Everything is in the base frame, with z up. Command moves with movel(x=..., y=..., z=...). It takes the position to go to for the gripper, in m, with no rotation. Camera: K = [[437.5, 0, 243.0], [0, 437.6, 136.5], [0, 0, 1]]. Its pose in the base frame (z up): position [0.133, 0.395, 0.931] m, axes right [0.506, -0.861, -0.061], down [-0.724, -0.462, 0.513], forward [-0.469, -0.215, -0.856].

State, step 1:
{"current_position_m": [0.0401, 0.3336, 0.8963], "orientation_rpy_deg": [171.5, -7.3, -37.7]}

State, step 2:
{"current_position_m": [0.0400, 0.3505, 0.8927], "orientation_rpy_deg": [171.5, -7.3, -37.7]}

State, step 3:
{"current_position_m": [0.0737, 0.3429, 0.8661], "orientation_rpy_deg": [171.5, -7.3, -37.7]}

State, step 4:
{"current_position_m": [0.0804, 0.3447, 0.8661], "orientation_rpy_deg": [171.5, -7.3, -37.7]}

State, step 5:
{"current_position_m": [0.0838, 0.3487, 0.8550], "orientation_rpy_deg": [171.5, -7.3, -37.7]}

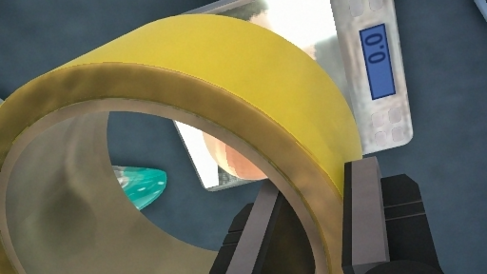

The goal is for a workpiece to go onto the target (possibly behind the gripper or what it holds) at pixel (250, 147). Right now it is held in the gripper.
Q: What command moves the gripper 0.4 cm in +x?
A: movel(x=0.0878, y=0.3487, z=0.8550)
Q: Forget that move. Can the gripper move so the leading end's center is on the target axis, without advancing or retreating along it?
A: movel(x=0.0765, y=0.3308, z=0.8550)
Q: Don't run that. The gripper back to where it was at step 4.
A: movel(x=0.0804, y=0.3447, z=0.8661)
